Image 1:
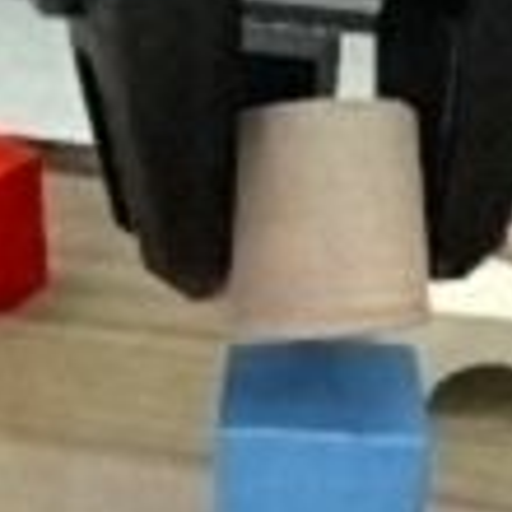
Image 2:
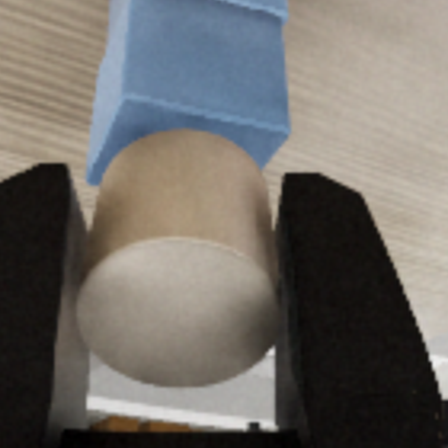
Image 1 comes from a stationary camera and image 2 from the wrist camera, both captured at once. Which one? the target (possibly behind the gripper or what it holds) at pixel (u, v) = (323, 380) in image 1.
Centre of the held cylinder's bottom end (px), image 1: [330, 333]
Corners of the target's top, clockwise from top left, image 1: [229, 329], [416, 342], [434, 440], [212, 425]
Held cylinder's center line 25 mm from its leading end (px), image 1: [313, 153]
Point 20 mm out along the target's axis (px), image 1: [335, 251]
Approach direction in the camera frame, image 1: [-0.08, 0.85, 0.52]
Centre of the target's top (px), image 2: [182, 163]
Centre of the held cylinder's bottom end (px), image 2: [183, 201]
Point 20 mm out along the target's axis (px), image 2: [181, 268]
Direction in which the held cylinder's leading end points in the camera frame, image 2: [0.03, -0.49, 0.87]
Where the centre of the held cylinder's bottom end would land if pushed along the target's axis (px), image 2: [184, 163]
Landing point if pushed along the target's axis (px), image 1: [326, 380]
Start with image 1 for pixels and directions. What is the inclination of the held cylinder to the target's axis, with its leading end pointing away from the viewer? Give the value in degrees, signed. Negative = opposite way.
-24.5
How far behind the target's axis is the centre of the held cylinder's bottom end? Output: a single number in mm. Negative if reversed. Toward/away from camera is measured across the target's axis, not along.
0.0
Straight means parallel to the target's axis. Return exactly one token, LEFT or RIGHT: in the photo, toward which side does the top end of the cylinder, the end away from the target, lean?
LEFT
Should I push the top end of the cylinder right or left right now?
Right
